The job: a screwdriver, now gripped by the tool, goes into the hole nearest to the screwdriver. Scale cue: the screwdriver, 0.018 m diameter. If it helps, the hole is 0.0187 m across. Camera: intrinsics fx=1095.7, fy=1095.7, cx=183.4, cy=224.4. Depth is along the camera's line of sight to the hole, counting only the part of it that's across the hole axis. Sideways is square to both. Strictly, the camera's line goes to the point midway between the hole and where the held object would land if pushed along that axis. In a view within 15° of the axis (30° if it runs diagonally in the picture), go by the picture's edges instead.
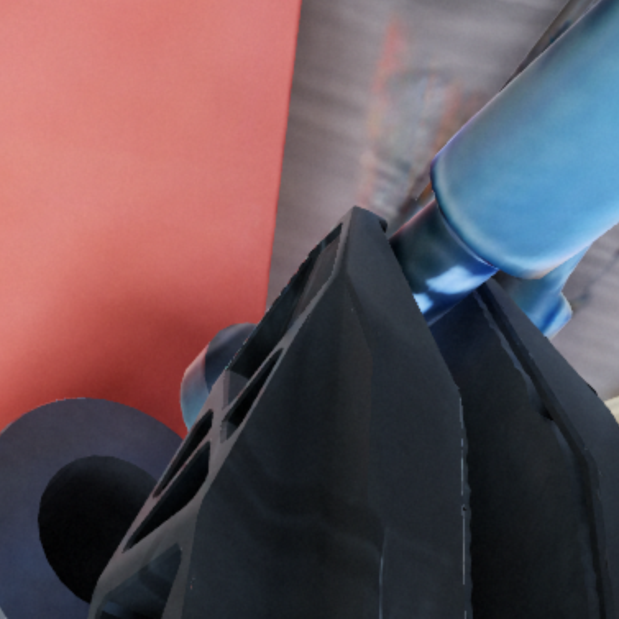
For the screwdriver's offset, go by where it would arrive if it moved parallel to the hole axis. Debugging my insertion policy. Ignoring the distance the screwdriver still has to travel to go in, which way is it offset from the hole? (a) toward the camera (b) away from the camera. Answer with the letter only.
b
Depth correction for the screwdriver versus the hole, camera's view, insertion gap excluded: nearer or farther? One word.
nearer
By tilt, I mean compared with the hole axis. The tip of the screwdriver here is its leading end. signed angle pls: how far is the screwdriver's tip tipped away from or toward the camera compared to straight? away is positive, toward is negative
-3°
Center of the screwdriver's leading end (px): (246, 419)
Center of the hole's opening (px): (114, 531)
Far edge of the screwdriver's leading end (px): (285, 385)
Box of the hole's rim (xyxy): [37, 455, 186, 613]
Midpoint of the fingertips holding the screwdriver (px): (408, 255)
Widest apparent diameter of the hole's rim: 168 px
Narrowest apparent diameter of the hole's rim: 138 px
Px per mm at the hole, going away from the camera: 7.4
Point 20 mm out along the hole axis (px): (202, 454)
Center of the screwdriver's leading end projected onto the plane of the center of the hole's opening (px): (168, 486)
